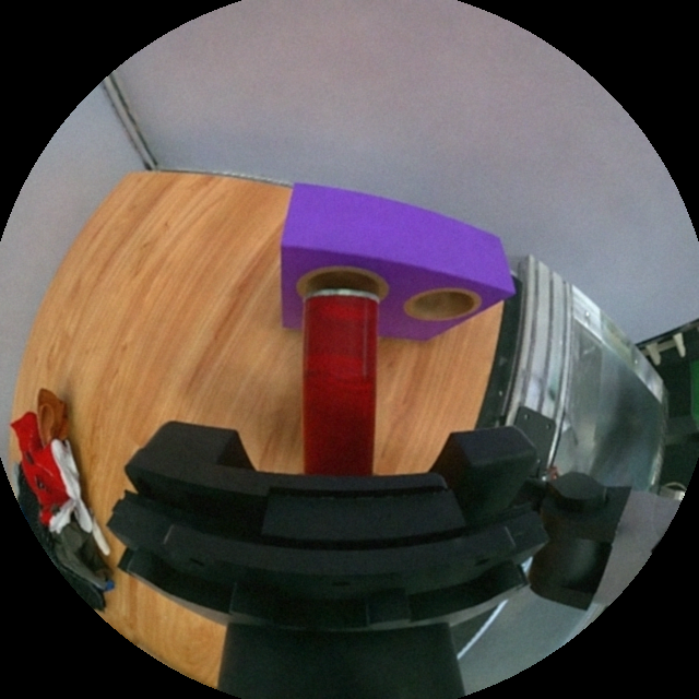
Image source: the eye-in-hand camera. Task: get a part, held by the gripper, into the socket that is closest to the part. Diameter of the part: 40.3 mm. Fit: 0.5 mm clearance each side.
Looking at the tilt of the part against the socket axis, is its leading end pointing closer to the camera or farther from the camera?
closer
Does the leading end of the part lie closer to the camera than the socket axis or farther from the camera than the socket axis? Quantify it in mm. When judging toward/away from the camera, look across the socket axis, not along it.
0.4 mm closer
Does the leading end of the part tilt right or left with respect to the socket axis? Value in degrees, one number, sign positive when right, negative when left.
0
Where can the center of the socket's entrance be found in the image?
(342, 291)
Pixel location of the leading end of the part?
(341, 298)
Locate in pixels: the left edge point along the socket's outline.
(304, 290)
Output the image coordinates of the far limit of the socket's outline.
(341, 306)
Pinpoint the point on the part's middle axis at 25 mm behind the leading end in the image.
(340, 345)
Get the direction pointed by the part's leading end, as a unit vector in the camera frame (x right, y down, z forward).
[0.02, -1.00, 0.02]
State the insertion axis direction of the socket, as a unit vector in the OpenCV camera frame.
[0.02, -0.97, 0.24]
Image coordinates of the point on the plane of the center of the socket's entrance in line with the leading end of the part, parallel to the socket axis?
(341, 290)
